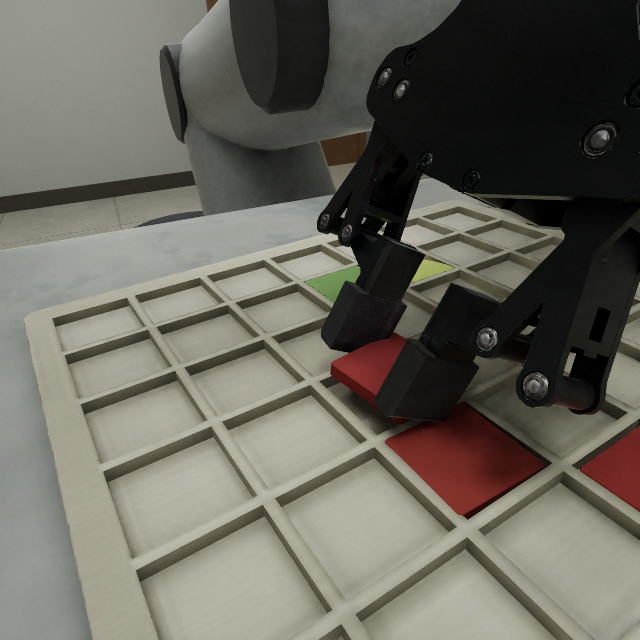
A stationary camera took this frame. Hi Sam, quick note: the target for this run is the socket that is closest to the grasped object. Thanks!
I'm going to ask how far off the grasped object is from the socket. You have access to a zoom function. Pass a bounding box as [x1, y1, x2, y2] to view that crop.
[290, 260, 540, 510]
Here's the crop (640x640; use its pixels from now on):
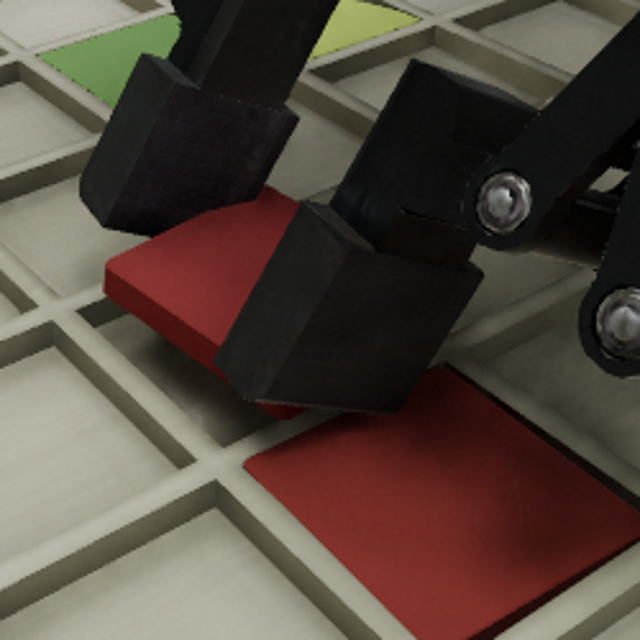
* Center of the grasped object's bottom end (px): (271, 304)
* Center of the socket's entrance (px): (244, 327)
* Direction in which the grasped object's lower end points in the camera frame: [-0.05, 0.86, 0.51]
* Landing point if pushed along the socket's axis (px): (270, 329)
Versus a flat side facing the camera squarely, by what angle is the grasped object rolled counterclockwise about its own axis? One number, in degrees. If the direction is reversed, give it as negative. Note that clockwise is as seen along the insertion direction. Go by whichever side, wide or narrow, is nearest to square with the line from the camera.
-36
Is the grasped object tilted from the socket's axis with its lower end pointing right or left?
Left
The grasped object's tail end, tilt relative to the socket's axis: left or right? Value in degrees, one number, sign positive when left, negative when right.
-6
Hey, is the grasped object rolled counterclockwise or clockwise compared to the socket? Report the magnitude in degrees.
Counterclockwise, 9°
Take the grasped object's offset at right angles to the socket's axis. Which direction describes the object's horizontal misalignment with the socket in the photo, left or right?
Right
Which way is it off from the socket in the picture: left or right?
Right
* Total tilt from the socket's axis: 6°
